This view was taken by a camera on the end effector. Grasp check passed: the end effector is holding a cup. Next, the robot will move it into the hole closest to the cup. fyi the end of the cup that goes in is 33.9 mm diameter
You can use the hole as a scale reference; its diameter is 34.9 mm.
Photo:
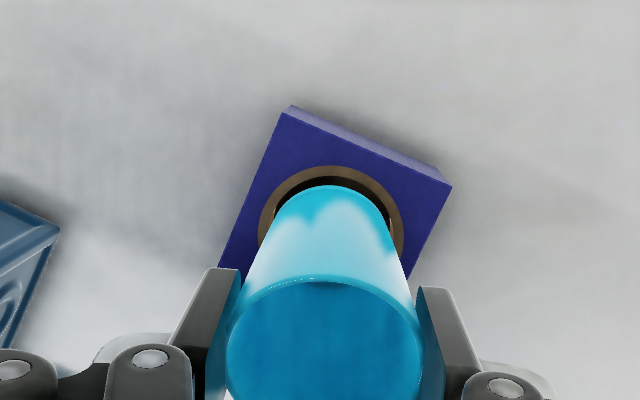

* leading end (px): (329, 237)
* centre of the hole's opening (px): (330, 237)
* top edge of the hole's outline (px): (330, 175)
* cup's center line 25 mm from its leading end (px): (326, 287)
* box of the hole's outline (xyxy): [268, 176, 392, 296]
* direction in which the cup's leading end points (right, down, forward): [0.04, -0.41, 0.91]

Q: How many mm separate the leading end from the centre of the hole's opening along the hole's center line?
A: Unclear when looking along the axis: roughly 0 to 15 mm. A side view would help.
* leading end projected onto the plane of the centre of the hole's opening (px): (330, 229)
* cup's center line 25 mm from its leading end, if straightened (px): (326, 264)
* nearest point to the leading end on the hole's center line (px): (329, 245)

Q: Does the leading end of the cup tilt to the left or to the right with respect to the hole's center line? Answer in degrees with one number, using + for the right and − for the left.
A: 0.0

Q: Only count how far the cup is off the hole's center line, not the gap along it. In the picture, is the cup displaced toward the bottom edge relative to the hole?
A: No

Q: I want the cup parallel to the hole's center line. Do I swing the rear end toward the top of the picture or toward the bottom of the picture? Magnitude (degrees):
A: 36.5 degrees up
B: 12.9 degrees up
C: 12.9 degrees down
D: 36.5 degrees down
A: B

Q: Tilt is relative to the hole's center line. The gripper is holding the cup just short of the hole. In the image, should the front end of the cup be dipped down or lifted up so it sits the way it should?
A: down
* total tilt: 12.9 degrees
